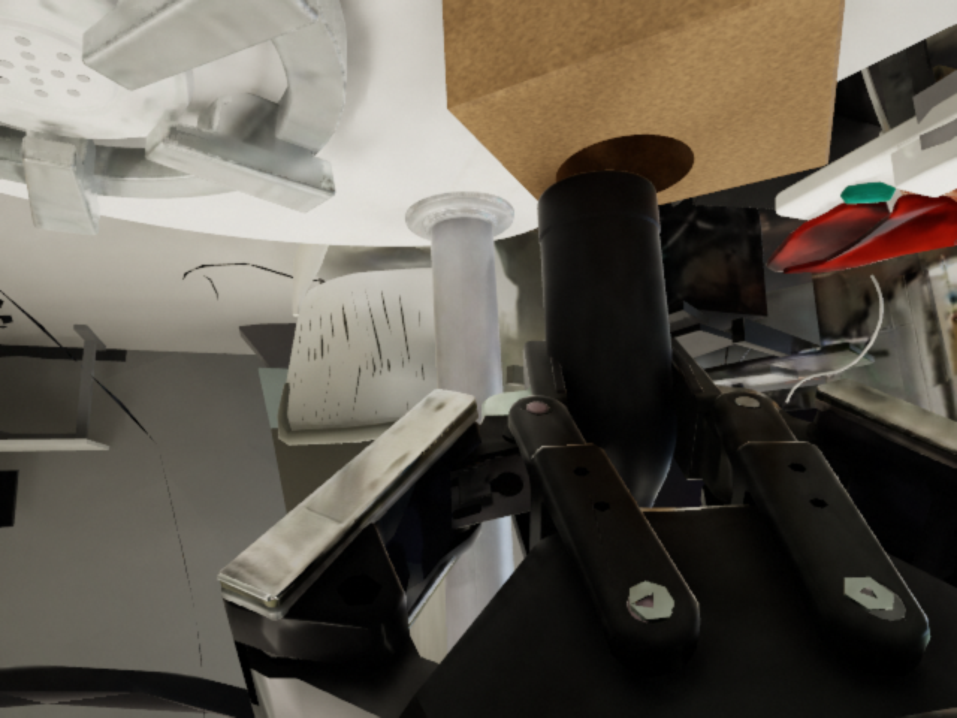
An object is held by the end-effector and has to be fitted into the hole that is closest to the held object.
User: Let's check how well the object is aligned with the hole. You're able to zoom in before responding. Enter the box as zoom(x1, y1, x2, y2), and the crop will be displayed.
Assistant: zoom(350, 0, 900, 550)
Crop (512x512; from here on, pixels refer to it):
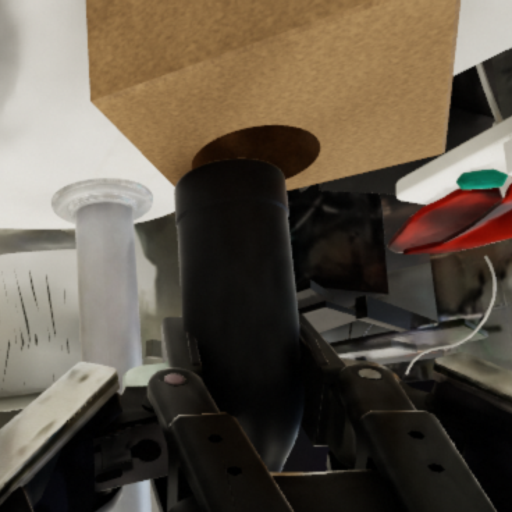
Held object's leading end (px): (228, 182)
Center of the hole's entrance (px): (254, 160)
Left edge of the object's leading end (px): (173, 189)
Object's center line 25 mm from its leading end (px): (234, 264)
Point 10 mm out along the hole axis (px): (258, 194)
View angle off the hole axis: 63.6°
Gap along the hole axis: 0.7 mm
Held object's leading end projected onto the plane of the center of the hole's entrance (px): (228, 179)
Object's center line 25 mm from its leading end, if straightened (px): (236, 264)
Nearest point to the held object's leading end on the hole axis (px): (254, 162)

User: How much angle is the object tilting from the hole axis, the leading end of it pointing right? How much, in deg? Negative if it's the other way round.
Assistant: 1.0

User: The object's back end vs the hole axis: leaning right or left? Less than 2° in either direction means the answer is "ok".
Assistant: ok

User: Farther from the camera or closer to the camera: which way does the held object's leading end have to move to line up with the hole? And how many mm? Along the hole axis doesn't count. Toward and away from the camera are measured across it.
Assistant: 9.5 mm closer

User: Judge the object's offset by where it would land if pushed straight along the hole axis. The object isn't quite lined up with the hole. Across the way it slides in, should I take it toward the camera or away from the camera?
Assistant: toward

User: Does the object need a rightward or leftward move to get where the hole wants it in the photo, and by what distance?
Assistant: Rightward, 7.7 mm
